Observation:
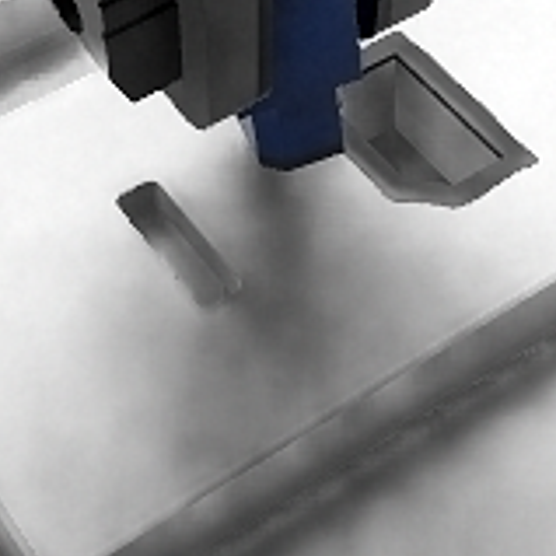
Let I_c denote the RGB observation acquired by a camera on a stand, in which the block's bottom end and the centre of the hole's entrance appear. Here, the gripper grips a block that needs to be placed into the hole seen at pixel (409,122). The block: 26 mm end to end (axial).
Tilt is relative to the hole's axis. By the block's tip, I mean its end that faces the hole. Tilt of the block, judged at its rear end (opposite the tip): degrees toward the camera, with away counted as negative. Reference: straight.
-4°
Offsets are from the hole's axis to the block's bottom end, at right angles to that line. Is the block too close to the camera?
Yes.
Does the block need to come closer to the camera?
No.
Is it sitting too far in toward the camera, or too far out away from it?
Too far in toward the camera
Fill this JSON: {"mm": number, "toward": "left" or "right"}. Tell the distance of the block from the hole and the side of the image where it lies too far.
{"mm": 13, "toward": "left"}
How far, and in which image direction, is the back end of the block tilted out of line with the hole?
5° to the left
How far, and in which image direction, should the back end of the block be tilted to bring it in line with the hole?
5° to the right
